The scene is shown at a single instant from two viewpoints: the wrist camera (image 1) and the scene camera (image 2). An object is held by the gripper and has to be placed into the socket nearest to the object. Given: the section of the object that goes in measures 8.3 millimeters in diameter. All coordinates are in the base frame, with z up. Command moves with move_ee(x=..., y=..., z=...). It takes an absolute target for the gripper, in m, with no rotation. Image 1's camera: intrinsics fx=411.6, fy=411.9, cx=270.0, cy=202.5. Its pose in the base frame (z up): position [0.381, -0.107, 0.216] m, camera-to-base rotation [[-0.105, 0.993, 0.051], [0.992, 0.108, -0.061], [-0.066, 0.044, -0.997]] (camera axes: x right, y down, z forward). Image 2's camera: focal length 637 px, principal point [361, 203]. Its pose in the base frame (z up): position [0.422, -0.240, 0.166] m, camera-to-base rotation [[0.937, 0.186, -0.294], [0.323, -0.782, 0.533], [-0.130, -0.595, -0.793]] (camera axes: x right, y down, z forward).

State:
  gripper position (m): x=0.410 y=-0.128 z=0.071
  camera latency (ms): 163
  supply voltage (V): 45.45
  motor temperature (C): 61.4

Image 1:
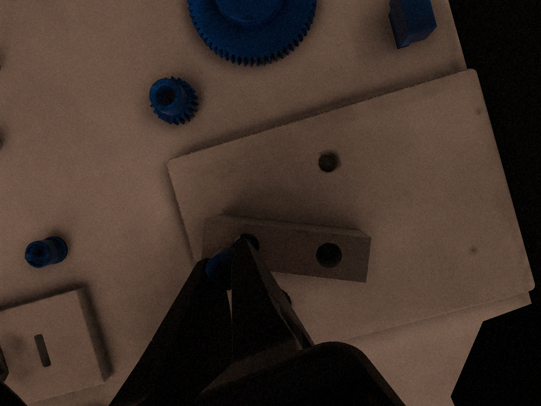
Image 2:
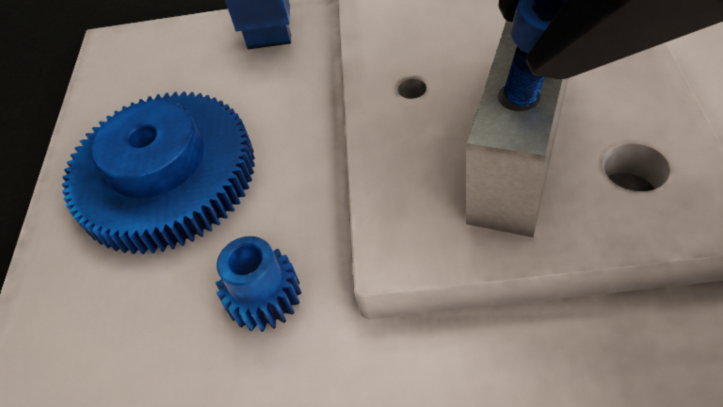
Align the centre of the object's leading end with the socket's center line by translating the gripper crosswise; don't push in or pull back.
move_ee(x=0.410, y=-0.127, z=0.071)
